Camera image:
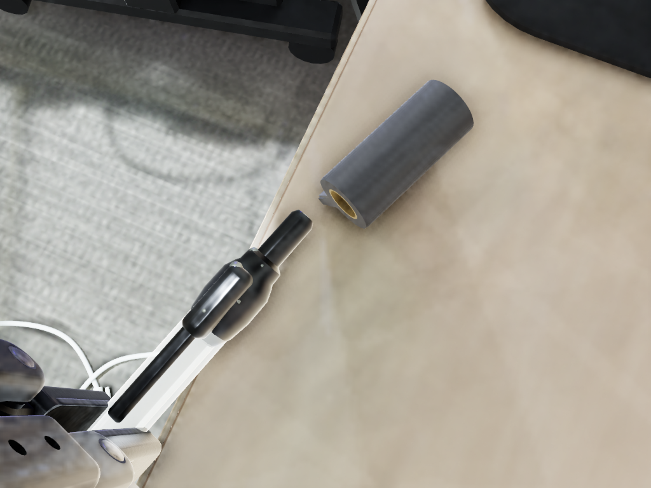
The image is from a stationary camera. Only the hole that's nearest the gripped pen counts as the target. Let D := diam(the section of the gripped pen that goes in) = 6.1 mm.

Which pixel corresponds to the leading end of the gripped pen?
(306, 215)

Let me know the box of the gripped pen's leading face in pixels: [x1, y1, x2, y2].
[296, 206, 316, 224]

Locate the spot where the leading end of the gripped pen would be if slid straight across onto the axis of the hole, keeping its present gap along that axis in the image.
(316, 228)

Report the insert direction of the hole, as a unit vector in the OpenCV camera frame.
[0.72, -0.68, 0.16]

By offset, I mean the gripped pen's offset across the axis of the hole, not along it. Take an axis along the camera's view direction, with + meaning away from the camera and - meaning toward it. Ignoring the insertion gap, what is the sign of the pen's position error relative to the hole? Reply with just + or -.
-

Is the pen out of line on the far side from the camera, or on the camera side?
On the camera side, 2.2 mm.

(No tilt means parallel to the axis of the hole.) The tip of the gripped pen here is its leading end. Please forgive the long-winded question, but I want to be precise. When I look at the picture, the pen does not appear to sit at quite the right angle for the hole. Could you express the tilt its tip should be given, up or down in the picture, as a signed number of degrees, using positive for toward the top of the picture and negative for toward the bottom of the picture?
-6°

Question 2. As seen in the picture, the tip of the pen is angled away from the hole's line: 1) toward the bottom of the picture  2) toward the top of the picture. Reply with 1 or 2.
2

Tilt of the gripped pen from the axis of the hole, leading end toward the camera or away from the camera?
toward

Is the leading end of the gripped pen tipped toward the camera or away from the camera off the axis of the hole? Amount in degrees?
6° toward

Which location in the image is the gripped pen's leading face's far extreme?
(305, 215)

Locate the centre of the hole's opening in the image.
(343, 204)

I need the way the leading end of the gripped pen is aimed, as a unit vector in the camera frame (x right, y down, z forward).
[0.66, -0.75, 0.05]
